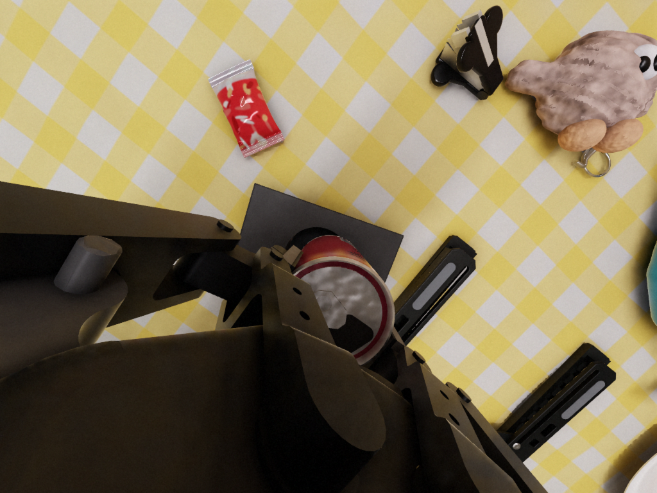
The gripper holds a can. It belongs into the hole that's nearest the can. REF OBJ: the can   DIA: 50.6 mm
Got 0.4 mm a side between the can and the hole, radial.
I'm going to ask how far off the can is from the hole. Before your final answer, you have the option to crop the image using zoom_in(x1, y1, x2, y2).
zoom_in(230, 190, 390, 350)
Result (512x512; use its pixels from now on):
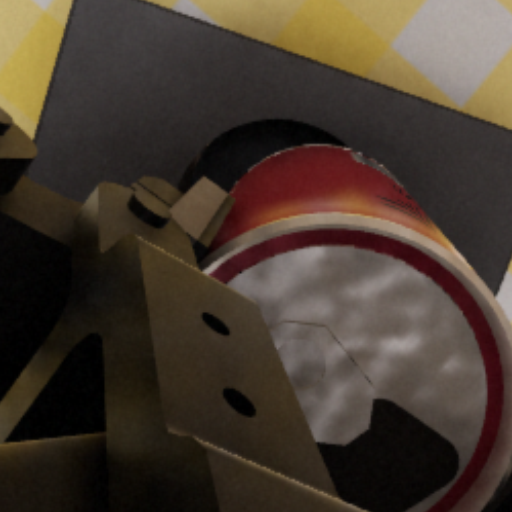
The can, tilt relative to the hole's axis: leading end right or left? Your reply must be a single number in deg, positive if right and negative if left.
0
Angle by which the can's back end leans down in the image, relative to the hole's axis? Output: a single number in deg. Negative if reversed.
-1
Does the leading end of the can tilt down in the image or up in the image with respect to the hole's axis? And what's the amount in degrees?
down, 1°
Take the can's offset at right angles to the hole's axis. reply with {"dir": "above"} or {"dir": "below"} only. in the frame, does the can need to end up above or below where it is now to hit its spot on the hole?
{"dir": "above"}
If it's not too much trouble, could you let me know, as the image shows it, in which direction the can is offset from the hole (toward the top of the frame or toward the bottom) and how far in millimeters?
Toward the bottom of the frame, 5.3 mm
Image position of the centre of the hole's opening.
(276, 224)
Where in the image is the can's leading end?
(317, 246)
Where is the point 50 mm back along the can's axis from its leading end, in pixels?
(323, 316)
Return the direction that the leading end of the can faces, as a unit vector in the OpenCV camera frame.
[-0.02, -0.15, 0.99]
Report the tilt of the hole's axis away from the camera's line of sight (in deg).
13°
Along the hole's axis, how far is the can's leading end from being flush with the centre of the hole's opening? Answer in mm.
Can't tell exactly when looking along the axis: probably 0 to 13 mm. A look from the side would settle it.
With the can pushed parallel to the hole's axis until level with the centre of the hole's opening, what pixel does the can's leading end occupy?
(317, 245)
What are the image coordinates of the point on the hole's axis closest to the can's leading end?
(276, 225)
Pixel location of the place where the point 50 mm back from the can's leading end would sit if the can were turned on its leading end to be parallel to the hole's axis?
(323, 319)
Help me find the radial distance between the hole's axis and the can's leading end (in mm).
11.3 mm
